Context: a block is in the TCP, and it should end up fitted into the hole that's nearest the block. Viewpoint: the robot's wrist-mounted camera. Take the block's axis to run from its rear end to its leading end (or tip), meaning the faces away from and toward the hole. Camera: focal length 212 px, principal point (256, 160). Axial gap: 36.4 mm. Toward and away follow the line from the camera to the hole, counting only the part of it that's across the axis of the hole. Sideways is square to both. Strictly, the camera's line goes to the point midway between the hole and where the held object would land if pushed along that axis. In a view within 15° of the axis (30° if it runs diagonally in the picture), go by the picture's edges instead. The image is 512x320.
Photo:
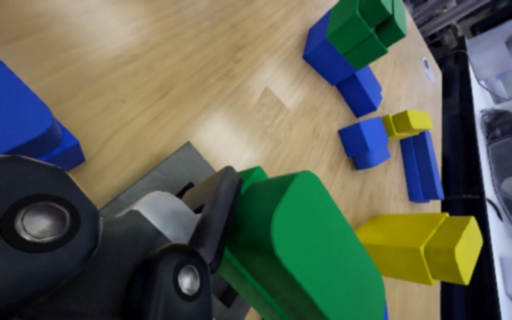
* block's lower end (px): (254, 252)
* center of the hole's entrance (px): (209, 244)
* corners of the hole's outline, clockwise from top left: (140, 227), (190, 181), (261, 256), (228, 309)
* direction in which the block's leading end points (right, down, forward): [-0.65, 0.22, 0.73]
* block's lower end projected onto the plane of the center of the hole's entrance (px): (218, 244)
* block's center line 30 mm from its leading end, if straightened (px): (307, 263)
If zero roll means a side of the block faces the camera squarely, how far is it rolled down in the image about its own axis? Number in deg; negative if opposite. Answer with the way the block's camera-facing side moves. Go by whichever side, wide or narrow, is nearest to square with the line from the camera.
-31
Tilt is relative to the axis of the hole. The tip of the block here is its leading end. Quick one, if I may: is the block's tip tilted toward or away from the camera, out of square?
Toward
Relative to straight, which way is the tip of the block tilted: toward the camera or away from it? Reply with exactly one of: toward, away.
toward
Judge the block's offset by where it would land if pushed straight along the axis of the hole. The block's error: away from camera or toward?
Away from the camera.
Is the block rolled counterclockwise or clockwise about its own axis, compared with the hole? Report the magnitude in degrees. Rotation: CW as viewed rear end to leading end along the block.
0°
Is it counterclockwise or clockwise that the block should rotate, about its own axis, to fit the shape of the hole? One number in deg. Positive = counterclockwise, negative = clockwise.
0
